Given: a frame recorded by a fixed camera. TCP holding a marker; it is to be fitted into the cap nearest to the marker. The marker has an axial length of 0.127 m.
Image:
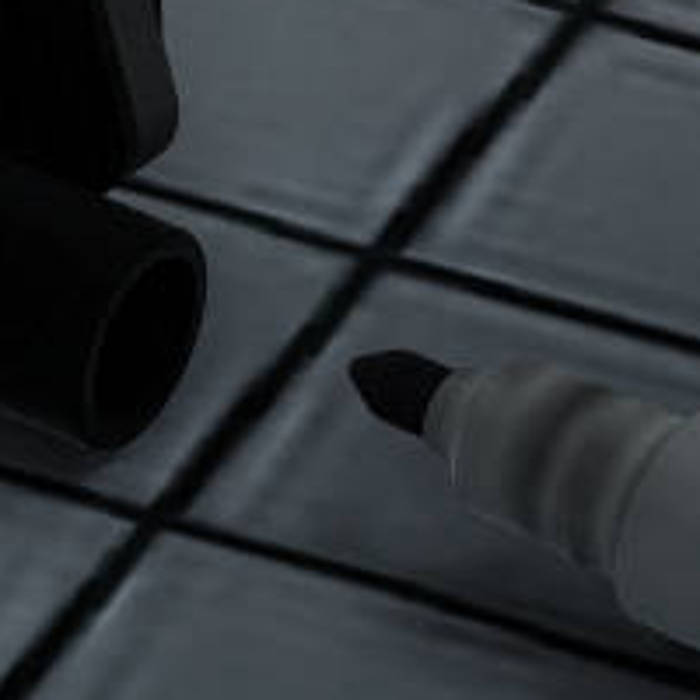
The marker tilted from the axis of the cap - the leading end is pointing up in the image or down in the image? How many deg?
Up, 1 deg
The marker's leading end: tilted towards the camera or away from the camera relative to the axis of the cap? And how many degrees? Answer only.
Away, 4 deg
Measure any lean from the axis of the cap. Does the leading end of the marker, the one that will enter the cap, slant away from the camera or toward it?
away
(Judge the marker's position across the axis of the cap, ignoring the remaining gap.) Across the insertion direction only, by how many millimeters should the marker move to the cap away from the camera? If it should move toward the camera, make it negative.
-2 mm
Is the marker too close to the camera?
No.
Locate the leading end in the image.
(352, 365)
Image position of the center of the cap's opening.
(144, 342)
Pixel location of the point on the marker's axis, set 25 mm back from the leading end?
(667, 506)
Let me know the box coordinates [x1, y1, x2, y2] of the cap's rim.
[93, 255, 195, 429]
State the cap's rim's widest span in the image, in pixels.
184 px
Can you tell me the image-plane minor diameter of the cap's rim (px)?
77 px
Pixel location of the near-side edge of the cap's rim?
(108, 327)
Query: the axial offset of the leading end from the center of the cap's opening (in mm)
14 mm
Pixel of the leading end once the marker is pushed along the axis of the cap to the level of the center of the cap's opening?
(179, 294)
